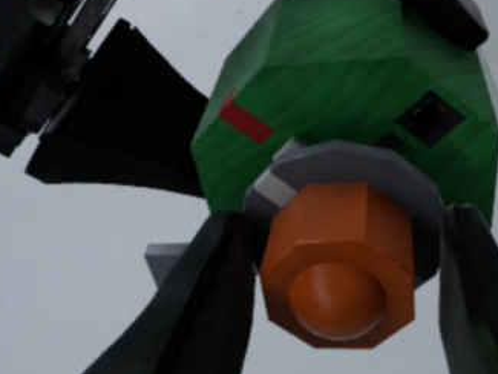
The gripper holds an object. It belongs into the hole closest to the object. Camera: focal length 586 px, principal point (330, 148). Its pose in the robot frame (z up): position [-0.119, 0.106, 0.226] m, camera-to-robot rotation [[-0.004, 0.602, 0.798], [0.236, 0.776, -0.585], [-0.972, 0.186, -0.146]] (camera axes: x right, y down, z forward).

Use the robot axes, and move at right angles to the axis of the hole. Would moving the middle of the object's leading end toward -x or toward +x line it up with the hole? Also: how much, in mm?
3.2 mm +x
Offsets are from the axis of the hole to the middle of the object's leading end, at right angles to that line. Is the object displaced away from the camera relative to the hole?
No
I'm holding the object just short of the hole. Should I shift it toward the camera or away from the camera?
I should shift it away from the camera.
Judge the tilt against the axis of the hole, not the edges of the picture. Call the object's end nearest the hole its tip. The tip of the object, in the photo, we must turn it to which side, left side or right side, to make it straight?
left
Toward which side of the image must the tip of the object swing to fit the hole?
Left
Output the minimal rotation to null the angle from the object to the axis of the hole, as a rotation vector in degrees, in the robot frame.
[-1, 1, -5]
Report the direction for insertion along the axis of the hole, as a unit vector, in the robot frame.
[0.27, -0.92, -0.28]
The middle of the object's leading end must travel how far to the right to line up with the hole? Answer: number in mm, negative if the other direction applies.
-0.2
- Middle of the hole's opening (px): (346, 189)
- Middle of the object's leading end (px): (347, 189)
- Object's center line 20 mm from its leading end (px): (342, 251)
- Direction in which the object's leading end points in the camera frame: [0.08, -0.53, 0.84]
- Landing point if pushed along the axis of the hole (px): (348, 178)
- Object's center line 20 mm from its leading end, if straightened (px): (344, 258)
